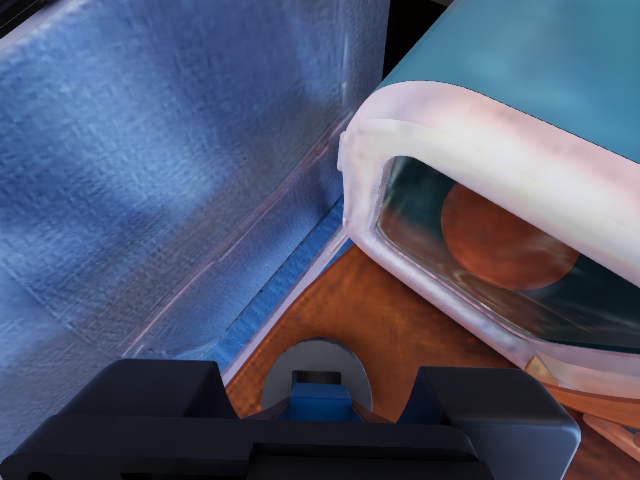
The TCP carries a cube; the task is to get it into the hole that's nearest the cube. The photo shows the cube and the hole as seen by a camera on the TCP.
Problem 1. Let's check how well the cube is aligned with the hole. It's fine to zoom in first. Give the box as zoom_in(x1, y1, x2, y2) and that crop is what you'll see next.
zoom_in(250, 320, 410, 480)
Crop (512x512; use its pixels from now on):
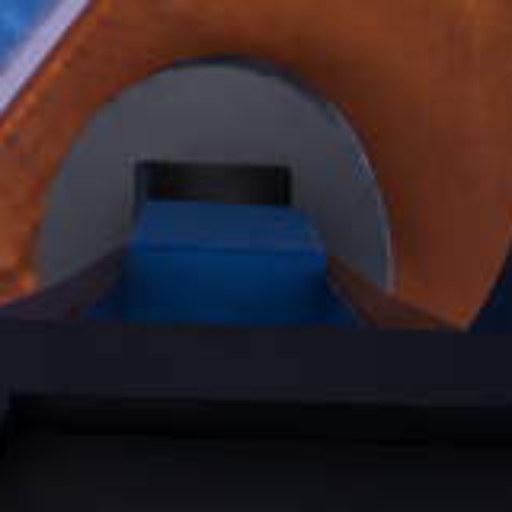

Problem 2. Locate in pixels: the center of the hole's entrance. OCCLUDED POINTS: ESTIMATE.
(210, 253)

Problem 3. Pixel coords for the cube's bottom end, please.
(222, 298)

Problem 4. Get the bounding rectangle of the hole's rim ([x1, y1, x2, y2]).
[127, 160, 292, 353]

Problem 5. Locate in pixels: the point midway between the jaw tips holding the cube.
(217, 268)

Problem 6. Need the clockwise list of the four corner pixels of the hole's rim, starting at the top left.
(134, 160), (291, 165), (292, 353), (127, 344)

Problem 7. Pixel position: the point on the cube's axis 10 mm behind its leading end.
(222, 318)

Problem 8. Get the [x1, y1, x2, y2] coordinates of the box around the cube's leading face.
[132, 198, 307, 404]

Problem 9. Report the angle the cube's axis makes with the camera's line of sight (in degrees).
15.8°

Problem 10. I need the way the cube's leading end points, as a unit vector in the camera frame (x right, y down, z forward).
[0.01, 0.29, 0.96]

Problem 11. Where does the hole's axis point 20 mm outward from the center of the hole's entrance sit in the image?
(197, 290)

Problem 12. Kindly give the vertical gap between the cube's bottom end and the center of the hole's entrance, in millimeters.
7.8 mm

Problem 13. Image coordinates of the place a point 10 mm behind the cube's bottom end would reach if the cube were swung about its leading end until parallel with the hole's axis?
(217, 319)

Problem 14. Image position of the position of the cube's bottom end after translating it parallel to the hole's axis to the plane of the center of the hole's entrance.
(226, 283)

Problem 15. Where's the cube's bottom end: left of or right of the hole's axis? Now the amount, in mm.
right, 4.2 mm

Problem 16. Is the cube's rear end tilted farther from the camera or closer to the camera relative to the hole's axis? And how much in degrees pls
closer, 2.4°

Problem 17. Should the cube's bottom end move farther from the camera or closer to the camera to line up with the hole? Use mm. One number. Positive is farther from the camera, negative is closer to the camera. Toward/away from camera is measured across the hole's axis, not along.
-3.6

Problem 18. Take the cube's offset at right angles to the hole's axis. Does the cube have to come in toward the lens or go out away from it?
in
